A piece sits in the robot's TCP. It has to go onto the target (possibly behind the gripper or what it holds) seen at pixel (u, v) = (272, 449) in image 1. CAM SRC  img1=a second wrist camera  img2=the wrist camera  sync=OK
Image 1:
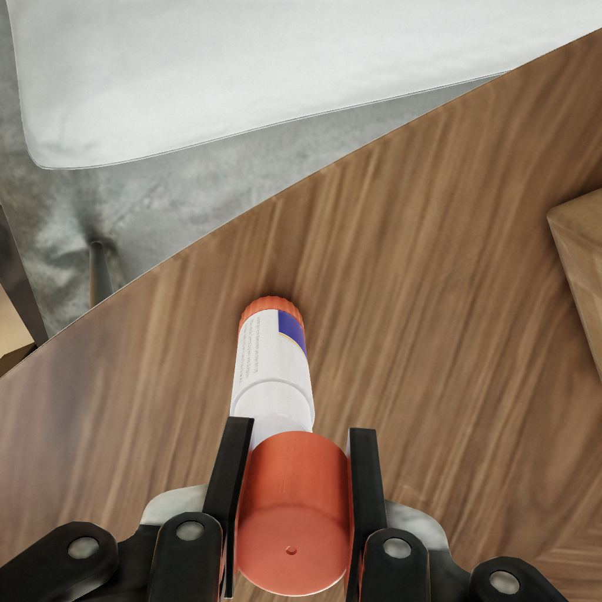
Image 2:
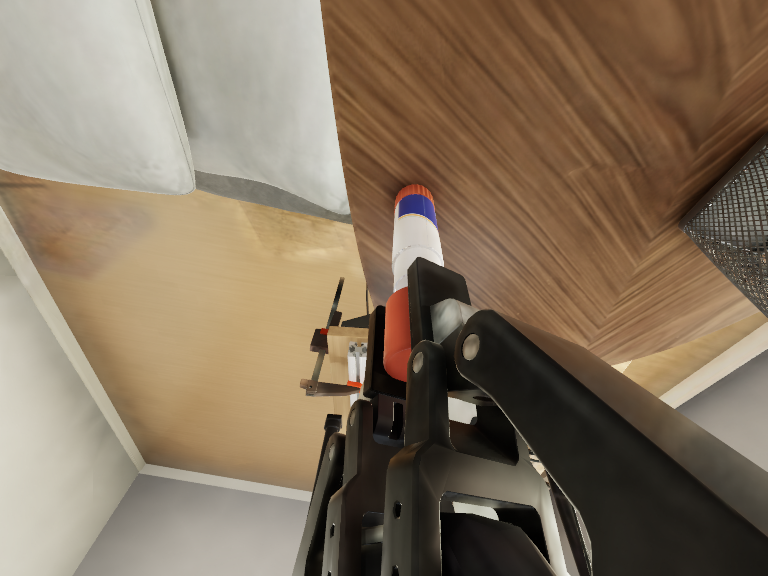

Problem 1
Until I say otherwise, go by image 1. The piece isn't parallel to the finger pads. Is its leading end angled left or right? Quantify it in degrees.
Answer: right, 1°
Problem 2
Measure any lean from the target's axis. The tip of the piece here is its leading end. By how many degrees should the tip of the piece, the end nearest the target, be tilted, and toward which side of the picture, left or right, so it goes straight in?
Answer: 6° to the left
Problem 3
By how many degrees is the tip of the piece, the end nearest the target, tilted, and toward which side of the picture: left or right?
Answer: 6° to the right
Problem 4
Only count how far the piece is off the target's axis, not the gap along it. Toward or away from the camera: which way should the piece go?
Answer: Away from the camera
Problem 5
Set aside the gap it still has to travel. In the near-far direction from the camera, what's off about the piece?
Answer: It's too near the camera.
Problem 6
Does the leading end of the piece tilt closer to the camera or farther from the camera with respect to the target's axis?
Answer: closer
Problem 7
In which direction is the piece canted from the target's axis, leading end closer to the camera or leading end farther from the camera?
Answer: closer
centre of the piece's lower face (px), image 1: [298, 476]
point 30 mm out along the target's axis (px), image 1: [273, 517]
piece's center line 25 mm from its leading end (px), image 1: [291, 548]
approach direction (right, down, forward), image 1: [-0.05, -0.32, 0.95]
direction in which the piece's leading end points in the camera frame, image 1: [0.06, -0.37, 0.93]
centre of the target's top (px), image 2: [418, 291]
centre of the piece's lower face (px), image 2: [420, 308]
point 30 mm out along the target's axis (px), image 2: [421, 342]
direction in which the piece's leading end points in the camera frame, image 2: [0.05, -0.71, 0.70]
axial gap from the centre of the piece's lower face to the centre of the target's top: 19.0 mm
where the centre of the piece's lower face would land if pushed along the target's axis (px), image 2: [418, 278]
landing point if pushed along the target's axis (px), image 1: [295, 436]
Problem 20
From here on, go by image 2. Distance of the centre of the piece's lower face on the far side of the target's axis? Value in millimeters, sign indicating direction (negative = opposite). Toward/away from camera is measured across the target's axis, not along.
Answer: -7.4
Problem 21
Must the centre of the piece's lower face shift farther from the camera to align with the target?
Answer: yes
